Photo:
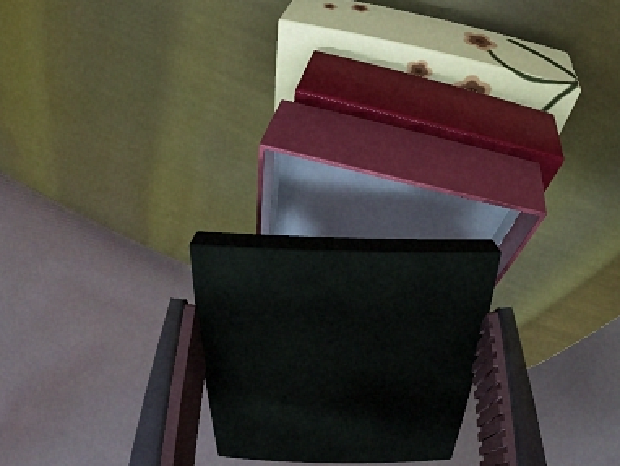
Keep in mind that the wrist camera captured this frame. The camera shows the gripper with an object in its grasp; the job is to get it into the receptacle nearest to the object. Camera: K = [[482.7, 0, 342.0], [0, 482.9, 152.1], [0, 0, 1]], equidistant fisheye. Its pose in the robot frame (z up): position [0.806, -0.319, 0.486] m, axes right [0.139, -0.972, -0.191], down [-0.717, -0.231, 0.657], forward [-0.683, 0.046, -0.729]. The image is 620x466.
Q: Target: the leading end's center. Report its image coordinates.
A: [340, 359]

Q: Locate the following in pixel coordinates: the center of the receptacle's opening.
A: [375, 267]

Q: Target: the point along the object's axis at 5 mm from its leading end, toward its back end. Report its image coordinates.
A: [340, 370]

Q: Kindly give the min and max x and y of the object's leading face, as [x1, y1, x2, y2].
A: [196, 229, 493, 443]

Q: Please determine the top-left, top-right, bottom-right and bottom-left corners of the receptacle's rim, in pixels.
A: [263, 147], [542, 215], [449, 341], [258, 297]

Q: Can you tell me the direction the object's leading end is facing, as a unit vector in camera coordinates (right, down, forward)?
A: [-0.02, -0.27, 0.96]

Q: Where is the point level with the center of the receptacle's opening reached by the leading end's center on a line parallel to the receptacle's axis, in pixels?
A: [360, 265]

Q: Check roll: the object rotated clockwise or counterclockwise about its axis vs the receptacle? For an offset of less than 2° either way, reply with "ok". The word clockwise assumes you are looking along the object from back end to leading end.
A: counterclockwise

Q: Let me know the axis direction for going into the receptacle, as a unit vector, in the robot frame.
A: [0.00, 0.00, -1.00]

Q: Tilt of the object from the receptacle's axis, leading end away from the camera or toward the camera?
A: away

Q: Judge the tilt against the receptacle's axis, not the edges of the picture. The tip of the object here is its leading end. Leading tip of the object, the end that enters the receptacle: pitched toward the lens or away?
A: Away

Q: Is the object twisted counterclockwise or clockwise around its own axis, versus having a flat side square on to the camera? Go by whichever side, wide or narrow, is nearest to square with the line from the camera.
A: clockwise

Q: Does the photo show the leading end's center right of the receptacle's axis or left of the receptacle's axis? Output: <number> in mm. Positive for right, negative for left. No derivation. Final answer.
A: -5.0

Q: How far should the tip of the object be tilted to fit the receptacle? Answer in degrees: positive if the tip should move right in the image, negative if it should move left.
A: +9°

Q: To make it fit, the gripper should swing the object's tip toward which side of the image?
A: Right

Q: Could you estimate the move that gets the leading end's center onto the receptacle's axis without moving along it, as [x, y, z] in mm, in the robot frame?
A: [0.8, -5.0, 0.0]

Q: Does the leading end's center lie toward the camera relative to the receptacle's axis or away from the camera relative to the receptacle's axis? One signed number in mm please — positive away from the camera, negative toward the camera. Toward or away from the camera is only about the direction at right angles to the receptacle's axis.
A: +0.4
